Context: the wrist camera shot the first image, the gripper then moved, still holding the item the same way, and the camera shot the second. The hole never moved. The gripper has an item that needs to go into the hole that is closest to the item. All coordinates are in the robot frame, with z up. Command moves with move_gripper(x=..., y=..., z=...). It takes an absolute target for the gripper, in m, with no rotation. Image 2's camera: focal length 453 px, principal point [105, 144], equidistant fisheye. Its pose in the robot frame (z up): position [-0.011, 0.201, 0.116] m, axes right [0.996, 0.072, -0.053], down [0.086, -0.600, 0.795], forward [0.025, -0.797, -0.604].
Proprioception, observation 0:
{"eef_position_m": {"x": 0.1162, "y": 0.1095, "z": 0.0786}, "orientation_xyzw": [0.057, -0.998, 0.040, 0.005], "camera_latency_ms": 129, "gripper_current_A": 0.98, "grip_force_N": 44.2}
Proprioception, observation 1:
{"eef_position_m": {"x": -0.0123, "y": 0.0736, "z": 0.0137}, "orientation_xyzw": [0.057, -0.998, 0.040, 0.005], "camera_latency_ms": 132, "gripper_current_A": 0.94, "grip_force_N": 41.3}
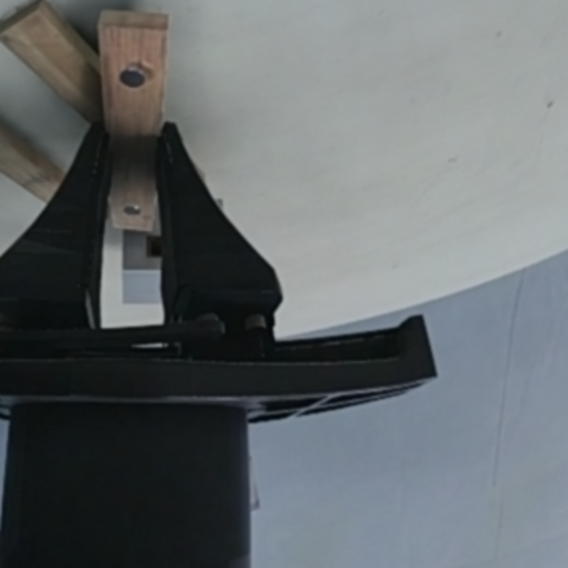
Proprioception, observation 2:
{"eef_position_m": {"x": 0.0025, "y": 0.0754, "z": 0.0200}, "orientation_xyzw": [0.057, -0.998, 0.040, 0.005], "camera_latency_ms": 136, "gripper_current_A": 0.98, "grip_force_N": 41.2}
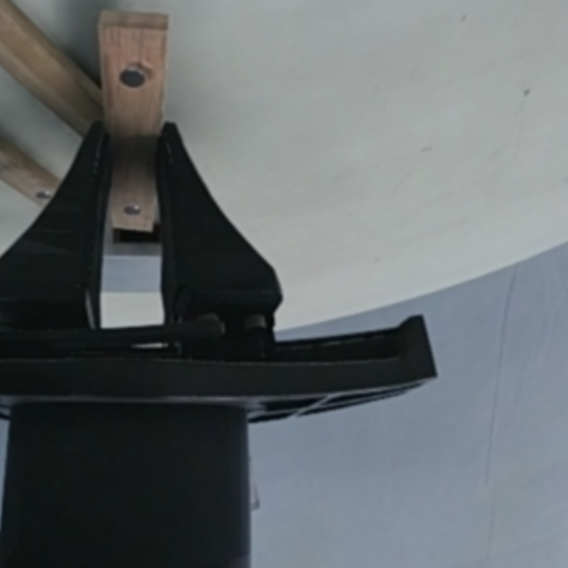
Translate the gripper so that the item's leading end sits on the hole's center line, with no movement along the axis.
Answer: move_gripper(x=0.0058, y=0.0758, z=0.0220)

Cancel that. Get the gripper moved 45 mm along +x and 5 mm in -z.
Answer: move_gripper(x=0.0475, y=0.0754, z=0.0150)

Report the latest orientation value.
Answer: [0.057, -0.998, 0.040, 0.005]

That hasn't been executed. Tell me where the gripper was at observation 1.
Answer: {"x": -0.0123, "y": 0.0736, "z": 0.0137}

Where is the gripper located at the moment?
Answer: {"x": 0.0025, "y": 0.0754, "z": 0.0200}
